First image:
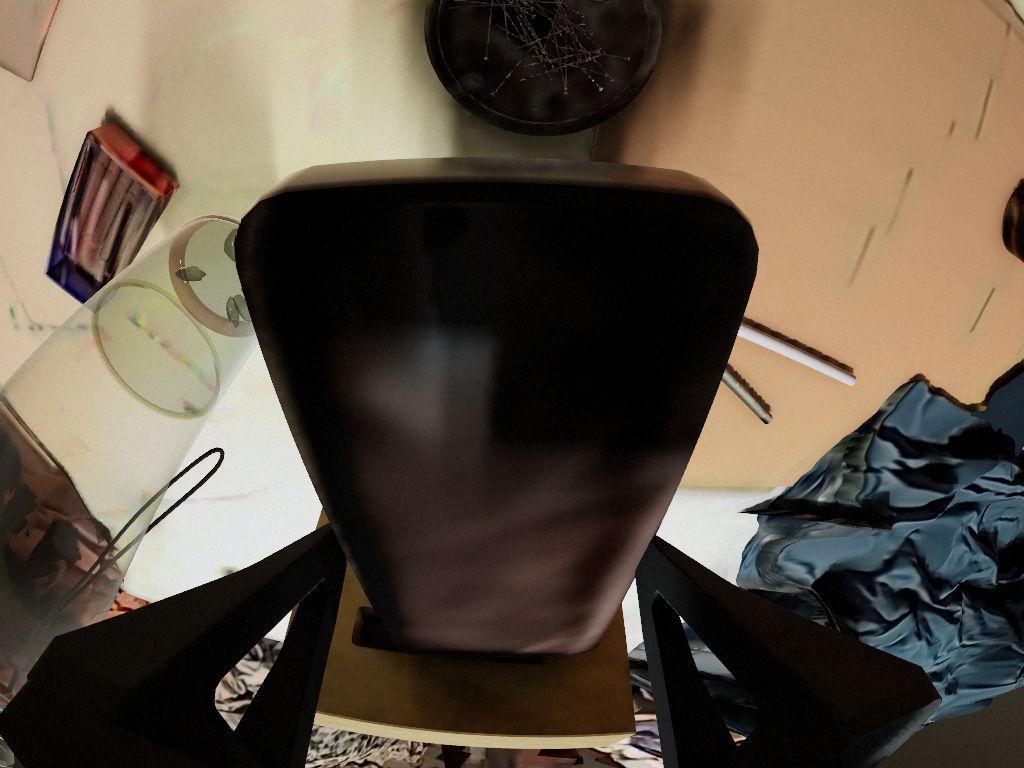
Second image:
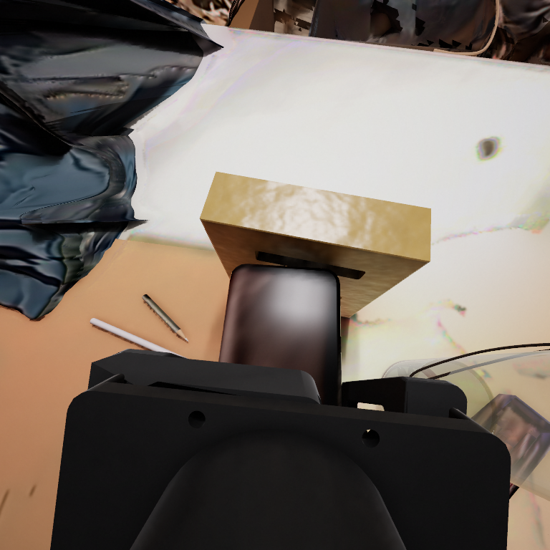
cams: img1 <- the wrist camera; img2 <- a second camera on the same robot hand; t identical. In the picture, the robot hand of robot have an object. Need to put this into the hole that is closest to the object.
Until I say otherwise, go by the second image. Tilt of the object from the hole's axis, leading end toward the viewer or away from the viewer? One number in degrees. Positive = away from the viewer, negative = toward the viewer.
+1

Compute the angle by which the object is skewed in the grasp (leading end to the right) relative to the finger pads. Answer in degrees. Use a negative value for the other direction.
-1

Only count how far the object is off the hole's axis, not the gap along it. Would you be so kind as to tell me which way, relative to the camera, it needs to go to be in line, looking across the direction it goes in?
Away from the camera

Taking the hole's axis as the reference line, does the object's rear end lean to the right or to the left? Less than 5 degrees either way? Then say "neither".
right
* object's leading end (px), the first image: (495, 641)
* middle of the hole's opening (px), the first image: (453, 638)
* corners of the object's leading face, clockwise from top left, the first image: (413, 621), (577, 624), (580, 655), (410, 653)
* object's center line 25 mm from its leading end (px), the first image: (495, 618)
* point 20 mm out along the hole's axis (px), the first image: (456, 620)
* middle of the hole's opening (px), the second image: (308, 265)
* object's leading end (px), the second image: (285, 268)
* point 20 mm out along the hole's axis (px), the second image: (303, 290)
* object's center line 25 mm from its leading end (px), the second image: (283, 301)
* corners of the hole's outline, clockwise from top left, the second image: (254, 250), (366, 271), (358, 279), (256, 260)
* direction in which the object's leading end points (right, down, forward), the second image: [0.07, -0.94, 0.35]
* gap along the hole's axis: 7 mm
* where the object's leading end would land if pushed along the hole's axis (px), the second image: (287, 260)
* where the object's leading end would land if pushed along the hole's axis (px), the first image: (493, 646)

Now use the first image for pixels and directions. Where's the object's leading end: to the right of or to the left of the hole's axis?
right

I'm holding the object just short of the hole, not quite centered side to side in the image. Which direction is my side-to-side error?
Rightward.

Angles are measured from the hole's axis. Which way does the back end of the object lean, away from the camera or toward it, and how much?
Toward the camera, 2 degrees.

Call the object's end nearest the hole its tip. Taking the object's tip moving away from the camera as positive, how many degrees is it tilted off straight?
2°
